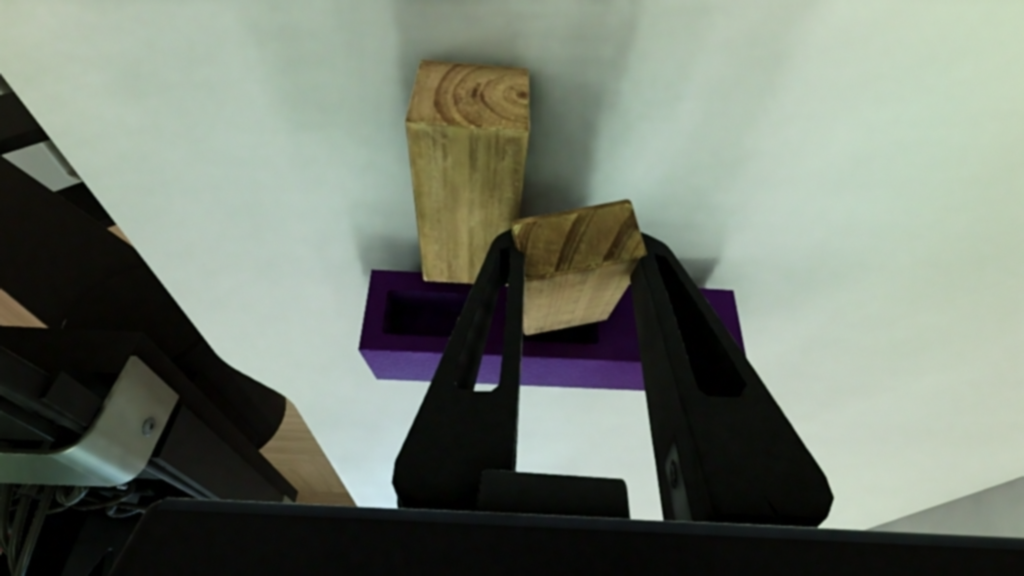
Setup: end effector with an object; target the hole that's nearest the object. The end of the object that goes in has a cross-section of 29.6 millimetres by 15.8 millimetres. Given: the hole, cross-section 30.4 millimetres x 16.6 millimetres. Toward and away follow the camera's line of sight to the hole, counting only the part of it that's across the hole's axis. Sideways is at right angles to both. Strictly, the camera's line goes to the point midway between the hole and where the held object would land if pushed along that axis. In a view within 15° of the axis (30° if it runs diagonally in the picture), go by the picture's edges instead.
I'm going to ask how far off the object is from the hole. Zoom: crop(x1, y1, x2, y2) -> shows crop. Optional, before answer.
crop(420, 140, 700, 420)
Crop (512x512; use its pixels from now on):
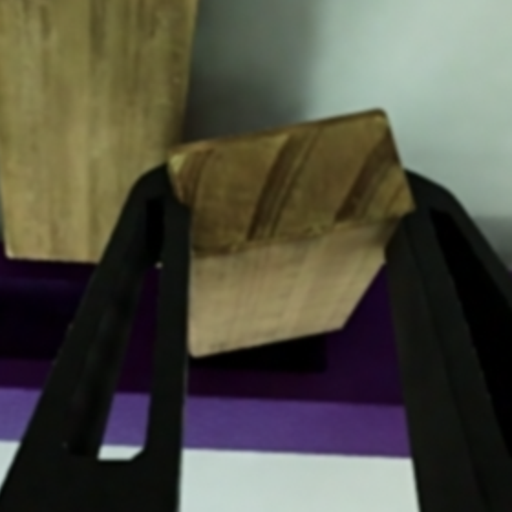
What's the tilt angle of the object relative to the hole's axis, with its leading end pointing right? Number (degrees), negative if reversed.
2
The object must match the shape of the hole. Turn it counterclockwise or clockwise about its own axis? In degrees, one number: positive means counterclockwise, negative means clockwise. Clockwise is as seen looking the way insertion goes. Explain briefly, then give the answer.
Across its leading end, its midline runs from (181, 319) to (333, 290)
Matched to the hole, that would run from (180, 303) to (335, 306)
So it's rolled about 12° counterclockwise
So: -12
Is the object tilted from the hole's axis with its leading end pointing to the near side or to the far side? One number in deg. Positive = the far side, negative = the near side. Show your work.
If it were straight, the object would be seen about 26° from end-on
It's seen about 16° from end-on
Its back end leans 26 - 16 = 10° to the near side, so its leading end points to the far side
So: 10
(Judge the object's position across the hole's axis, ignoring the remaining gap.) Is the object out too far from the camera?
Yes
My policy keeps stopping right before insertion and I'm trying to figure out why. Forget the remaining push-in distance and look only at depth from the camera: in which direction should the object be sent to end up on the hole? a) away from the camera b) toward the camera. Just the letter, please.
b
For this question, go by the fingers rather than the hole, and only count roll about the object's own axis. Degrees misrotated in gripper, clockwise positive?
-13°
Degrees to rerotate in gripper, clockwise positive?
+13°
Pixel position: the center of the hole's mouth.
(248, 329)
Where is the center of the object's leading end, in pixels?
(257, 304)
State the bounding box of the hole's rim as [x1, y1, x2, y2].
[169, 286, 327, 373]
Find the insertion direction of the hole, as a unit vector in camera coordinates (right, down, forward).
[-0.08, 0.43, 0.90]
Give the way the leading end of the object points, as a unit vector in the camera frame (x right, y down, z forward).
[0.02, 0.31, 0.95]
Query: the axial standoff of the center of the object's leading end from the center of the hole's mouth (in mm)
5.4
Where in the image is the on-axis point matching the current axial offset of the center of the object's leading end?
(252, 318)
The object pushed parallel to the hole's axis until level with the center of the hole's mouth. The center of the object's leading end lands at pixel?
(253, 315)
